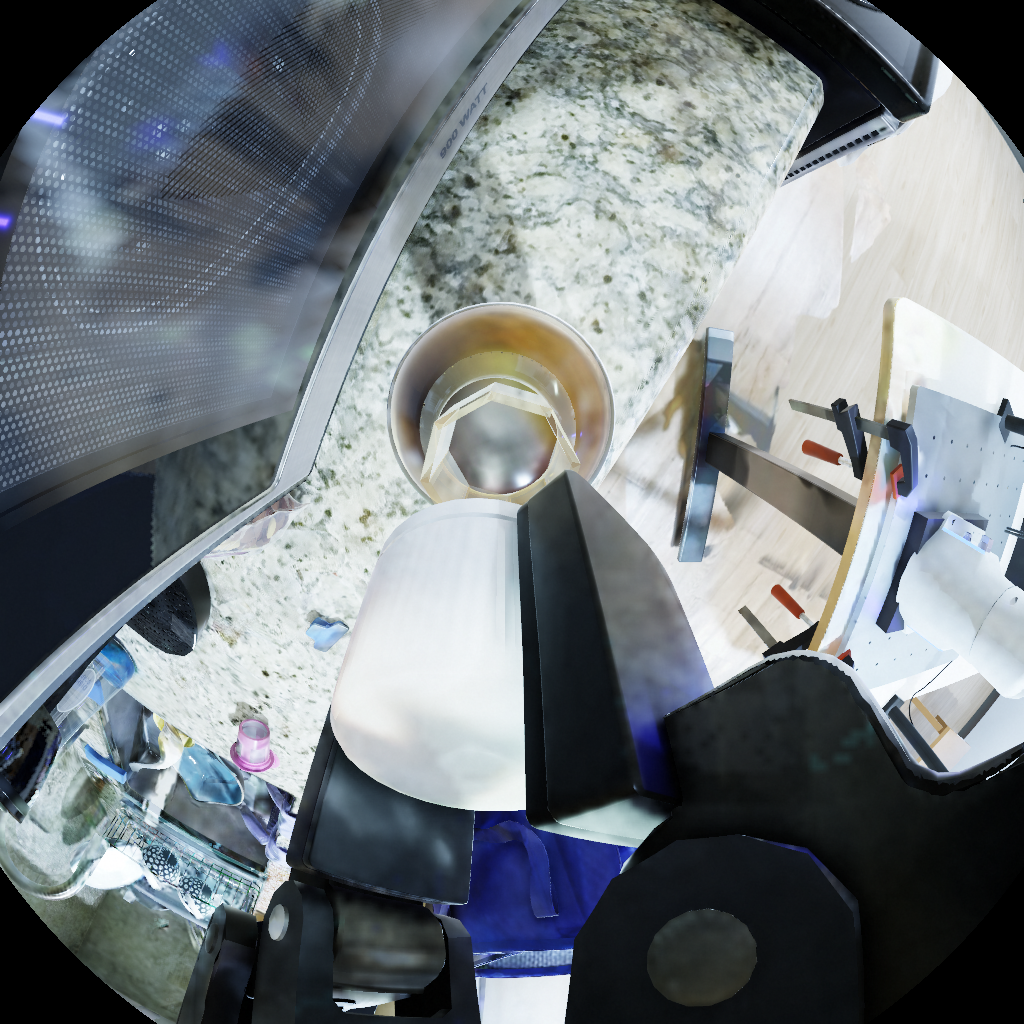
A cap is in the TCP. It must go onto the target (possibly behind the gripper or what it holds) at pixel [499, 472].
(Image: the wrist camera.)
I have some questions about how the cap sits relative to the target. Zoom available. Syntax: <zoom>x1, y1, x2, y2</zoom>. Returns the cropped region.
<zoom>240, 220, 840, 820</zoom>
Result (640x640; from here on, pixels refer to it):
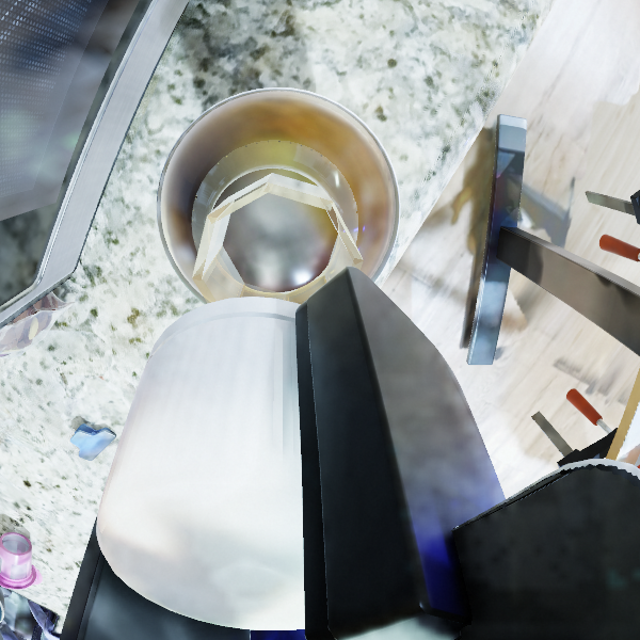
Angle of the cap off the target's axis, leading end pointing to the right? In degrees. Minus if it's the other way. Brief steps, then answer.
Leading end at [260, 401]
20 mm back along its center line: [245, 532]
If it were straight, that would be at [248, 513]
The difference has a component of 1.2 px to the left
At about 10.58 px/mm, that's 1.2 / 10.58 = 0.1 mm
Its tail end leans asin(0.1 / 20) = 0° that way
So: 0
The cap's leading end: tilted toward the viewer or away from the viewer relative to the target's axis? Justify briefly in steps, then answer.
If it were straight, the cap would be seen about 32° from end-on
It's seen about 41° from end-on
Its tail end leans 41 - 32 = 9° away from the viewer, so its leading end points toward the viewer
So: toward
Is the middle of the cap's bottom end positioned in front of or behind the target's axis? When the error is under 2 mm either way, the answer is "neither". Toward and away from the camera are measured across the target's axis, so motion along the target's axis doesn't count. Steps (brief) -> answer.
Leading end at [260, 401], target at [277, 269]
Gap along the axis ≈ 14.0 mm
Pushed straight on, it lands at [265, 353]
Its miss has a component of 85.1 px away from the viewer
Scale that way ≈ 6.21 px/mm
Offset = 85.1 / 6.21 = 13.7 mm
So: behind
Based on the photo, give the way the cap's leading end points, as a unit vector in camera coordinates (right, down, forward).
[0.02, -0.49, 0.87]
